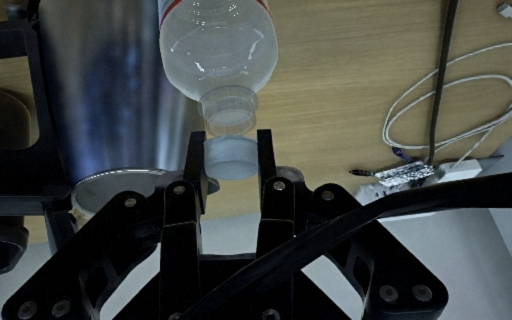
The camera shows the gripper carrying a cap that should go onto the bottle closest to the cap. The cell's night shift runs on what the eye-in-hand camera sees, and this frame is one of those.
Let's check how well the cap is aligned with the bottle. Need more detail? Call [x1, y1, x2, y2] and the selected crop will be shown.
[180, 80, 280, 180]
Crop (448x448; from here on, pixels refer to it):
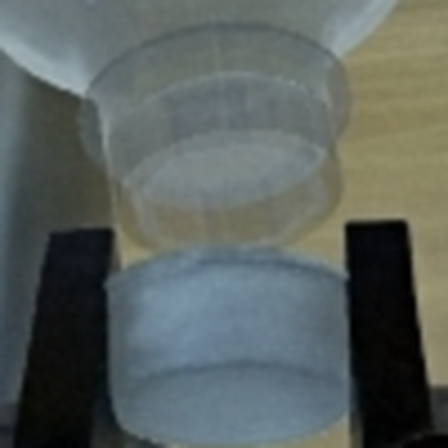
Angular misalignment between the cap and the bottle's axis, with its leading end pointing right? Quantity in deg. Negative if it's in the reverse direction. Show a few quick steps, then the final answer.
Leading end at (229, 303)
10 mm back along its center line: (231, 391)
If it were straight, that would be at (241, 385)
The difference has a component of 10.8 px left
At about 9.61 px/mm, that's 10.8 / 9.61 = 1.1 mm
Its rear end leans asin(1.1 / 10) = 6° that way, so its leading end points right
Answer: 6
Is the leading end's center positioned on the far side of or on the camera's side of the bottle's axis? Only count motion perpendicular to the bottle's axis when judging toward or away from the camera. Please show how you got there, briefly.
Leading end at (229, 303), bottle at (230, 201)
Gap along the axis ≈ 11.4 mm
Pushed straight on, it lands at (215, 215)
Its miss has a component of 11.4 px away from the camera
Scale that way ≈ 5.11 px/mm
Offset = 11.4 / 5.11 = 2.2 mm
Answer: Far side
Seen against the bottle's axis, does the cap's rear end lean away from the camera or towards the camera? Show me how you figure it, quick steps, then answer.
If it were straight, the cap would be seen about 59° from end-on
It's seen about 66° from end-on
Its rear end leans 66 - 59 = 7° away from the camera, so its leading end points towards the camera
Answer: Away
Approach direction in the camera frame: [-0.16, -0.87, 0.47]
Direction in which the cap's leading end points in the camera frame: [-0.05, -0.92, 0.38]
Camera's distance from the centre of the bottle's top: 19.3 cm
